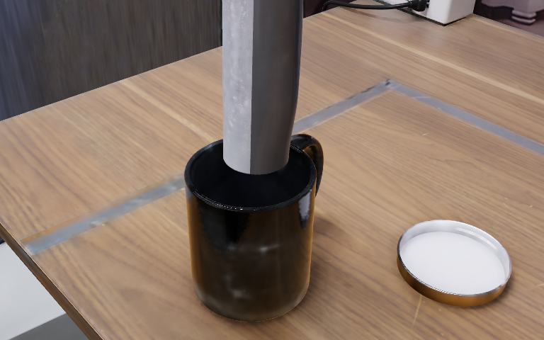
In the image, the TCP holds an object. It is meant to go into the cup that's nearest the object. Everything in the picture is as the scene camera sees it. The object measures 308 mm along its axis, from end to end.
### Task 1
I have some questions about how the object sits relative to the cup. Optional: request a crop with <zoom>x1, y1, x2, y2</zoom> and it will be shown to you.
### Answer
<zoom>110, 0, 400, 290</zoom>
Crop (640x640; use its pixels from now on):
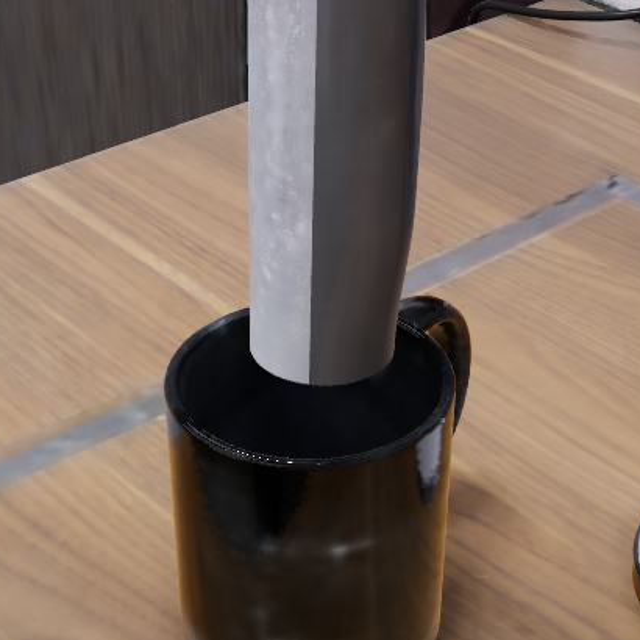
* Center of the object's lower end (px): (322, 348)
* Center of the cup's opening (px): (310, 374)
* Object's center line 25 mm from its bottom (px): (324, 279)
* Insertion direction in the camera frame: [-0.02, 0.82, 0.57]
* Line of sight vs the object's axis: 58°
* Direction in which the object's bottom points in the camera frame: [-0.04, 0.84, 0.55]
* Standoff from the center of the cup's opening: 4.8 mm
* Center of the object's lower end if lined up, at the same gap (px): (310, 361)
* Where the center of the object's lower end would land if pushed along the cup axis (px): (322, 360)
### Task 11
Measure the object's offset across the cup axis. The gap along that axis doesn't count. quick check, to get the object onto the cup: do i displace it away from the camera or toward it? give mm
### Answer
toward the camera, 7.4 mm
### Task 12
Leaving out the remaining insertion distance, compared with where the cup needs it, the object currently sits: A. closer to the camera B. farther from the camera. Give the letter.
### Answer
B
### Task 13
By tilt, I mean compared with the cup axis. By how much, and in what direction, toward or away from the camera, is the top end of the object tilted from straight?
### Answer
2° away from the camera
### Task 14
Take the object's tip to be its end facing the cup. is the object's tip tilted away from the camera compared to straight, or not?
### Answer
no
